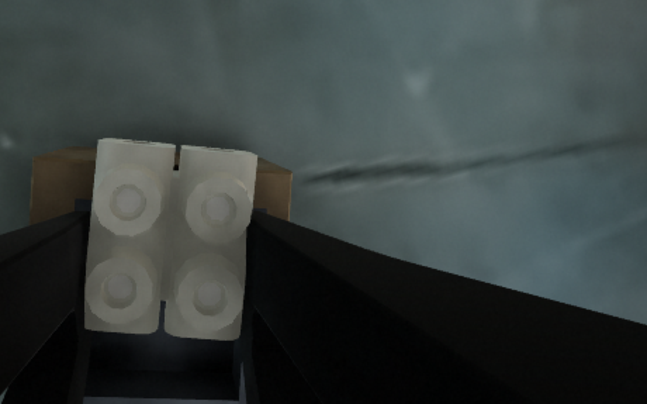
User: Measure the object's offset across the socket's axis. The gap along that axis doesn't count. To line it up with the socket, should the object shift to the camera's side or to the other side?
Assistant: the other side
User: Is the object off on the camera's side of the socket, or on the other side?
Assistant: the camera's side
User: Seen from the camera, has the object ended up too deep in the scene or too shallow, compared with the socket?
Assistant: Too shallow
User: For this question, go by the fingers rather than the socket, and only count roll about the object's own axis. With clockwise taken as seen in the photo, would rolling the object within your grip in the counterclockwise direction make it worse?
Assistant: No
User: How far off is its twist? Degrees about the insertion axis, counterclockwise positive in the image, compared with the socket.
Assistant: -2
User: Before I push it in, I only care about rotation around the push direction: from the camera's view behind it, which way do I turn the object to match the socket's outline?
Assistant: Counterclockwise
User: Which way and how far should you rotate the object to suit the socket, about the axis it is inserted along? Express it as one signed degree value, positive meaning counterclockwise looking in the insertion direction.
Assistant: +2°
